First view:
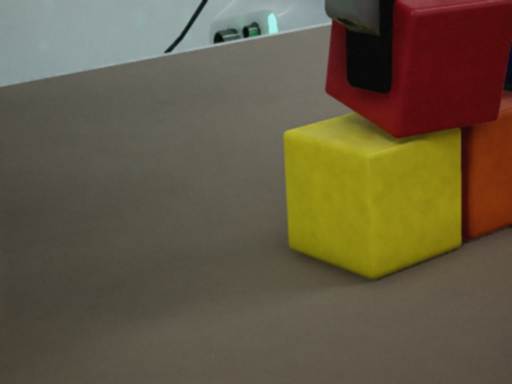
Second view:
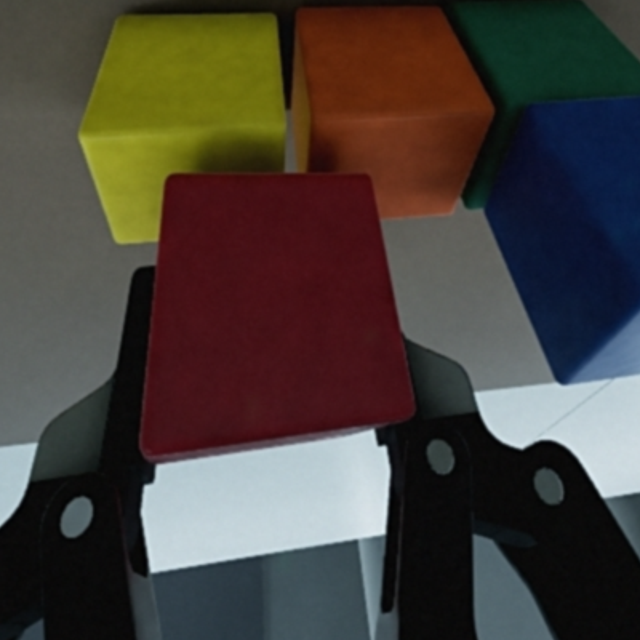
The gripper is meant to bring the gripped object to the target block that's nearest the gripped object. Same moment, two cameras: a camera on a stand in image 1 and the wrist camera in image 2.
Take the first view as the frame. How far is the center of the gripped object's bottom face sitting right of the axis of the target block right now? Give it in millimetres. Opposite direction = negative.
15.1
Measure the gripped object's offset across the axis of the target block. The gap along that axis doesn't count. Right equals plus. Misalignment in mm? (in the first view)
15.1 mm
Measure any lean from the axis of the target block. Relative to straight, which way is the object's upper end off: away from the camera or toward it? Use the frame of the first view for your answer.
Its upper end is off toward the camera.
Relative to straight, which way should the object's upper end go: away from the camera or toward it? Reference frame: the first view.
Its upper end should go away from the camera.
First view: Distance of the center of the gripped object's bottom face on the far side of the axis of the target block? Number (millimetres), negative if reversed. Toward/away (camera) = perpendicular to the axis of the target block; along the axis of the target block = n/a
9.9
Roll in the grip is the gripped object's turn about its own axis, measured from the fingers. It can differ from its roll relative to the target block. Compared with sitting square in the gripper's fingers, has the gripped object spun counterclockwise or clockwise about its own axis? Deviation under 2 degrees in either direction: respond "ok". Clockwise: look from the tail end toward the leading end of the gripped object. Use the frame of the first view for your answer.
Clockwise
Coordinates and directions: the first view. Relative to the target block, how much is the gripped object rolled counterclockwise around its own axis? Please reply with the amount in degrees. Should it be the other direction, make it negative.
-9
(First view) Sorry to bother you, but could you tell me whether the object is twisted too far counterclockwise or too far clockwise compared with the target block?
Clockwise
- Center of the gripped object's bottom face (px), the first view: (409, 107)
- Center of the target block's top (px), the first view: (371, 128)
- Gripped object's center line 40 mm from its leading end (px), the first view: (423, 9)
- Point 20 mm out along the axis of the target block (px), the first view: (369, 77)
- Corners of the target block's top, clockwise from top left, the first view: (281, 130), (373, 106), (462, 126), (369, 154)
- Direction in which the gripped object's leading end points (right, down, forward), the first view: [-0.07, 0.89, 0.44]
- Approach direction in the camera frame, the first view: [0.06, 0.95, 0.31]
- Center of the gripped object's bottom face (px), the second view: (259, 211)
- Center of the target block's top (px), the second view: (193, 191)
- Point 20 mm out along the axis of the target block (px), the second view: (186, 262)
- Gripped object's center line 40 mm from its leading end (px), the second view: (265, 388)
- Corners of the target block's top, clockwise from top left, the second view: (74, 135), (286, 125), (282, 233), (114, 247)
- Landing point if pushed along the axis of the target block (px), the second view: (258, 194)
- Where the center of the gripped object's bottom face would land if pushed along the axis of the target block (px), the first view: (409, 120)
